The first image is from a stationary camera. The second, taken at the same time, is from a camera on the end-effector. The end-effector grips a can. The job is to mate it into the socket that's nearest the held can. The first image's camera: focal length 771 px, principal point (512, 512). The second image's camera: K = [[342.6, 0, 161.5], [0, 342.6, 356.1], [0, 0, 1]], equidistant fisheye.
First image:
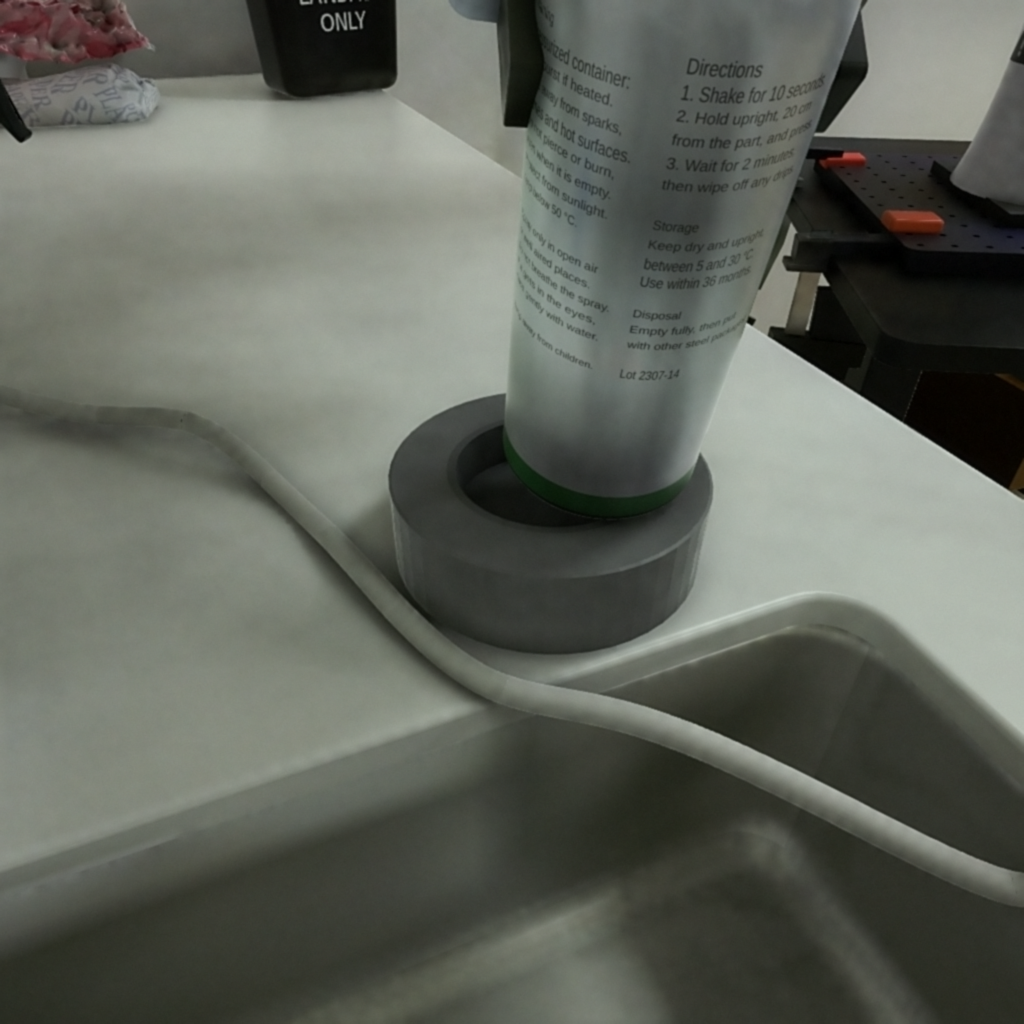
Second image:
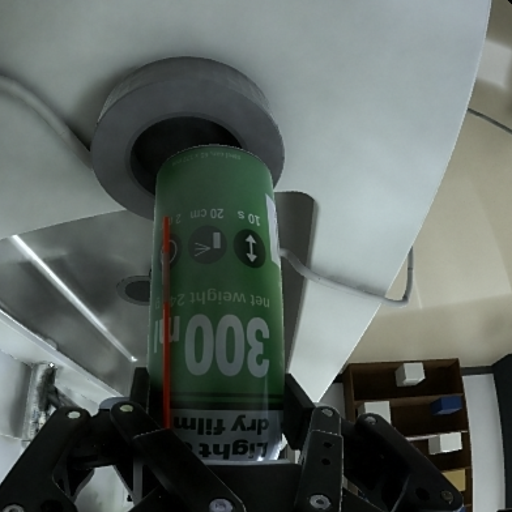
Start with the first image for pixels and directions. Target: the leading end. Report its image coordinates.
(597, 449)
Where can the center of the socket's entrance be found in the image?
(550, 467)
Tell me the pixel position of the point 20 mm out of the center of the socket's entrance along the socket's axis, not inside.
(552, 418)
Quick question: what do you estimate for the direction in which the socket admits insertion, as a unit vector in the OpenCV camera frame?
[-0.01, 0.79, 0.61]
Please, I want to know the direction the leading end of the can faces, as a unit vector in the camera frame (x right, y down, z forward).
[-0.06, 0.63, 0.77]
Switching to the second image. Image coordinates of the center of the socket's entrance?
(187, 164)
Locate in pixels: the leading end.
(214, 179)
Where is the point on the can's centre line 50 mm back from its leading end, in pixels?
(216, 256)
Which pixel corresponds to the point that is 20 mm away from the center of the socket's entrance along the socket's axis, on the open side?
(186, 185)
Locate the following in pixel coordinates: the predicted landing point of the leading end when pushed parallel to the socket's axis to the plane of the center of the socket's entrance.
(213, 170)
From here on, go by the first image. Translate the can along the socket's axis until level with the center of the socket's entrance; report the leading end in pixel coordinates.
(595, 470)
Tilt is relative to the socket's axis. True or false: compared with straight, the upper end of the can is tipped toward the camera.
True
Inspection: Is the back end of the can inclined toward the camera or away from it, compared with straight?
The back end is inclined 12° toward the camera.
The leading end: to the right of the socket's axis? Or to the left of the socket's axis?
Right
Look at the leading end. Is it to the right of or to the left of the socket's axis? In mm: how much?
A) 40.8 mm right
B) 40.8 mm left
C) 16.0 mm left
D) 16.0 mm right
D
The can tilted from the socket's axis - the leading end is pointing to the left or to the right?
Left
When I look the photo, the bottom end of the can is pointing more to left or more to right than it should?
left
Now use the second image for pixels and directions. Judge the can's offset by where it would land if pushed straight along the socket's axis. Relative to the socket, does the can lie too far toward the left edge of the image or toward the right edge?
It lies too far toward the right edge.
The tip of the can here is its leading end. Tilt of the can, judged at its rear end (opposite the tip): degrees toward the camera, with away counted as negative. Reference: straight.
-13°
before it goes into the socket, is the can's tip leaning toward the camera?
yes
